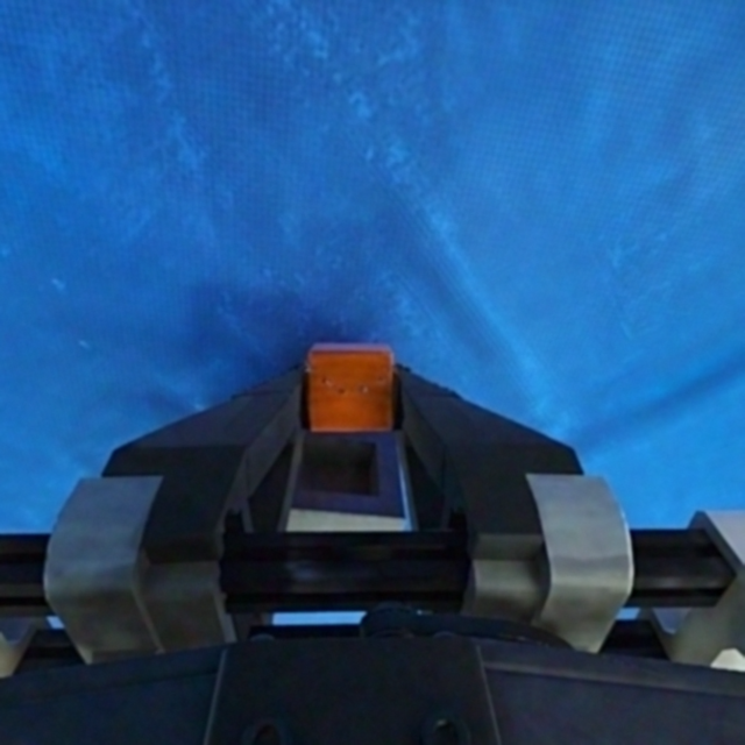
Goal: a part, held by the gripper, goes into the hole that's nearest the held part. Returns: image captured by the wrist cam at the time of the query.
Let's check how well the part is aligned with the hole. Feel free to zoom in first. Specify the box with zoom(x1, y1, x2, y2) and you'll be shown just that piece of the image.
zoom(240, 350, 450, 560)
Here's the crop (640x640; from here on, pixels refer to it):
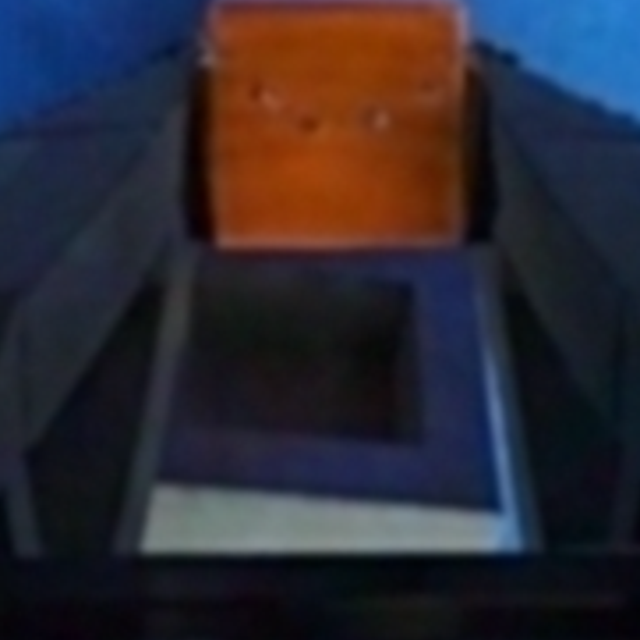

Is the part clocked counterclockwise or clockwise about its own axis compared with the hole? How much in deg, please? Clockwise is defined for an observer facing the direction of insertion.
clockwise, 3 degrees

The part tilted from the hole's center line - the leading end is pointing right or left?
right

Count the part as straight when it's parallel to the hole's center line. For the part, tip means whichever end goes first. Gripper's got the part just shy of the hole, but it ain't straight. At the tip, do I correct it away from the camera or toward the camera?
Away

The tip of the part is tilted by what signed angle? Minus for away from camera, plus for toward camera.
+25°
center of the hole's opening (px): [306, 348]
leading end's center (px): [336, 216]
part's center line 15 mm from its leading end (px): [336, 79]
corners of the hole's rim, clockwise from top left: [199, 257], [414, 282], [426, 448], [181, 424]
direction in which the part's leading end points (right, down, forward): [-0.01, 0.99, 0.15]
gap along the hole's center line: 0.020 m
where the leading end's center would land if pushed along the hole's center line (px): [308, 348]
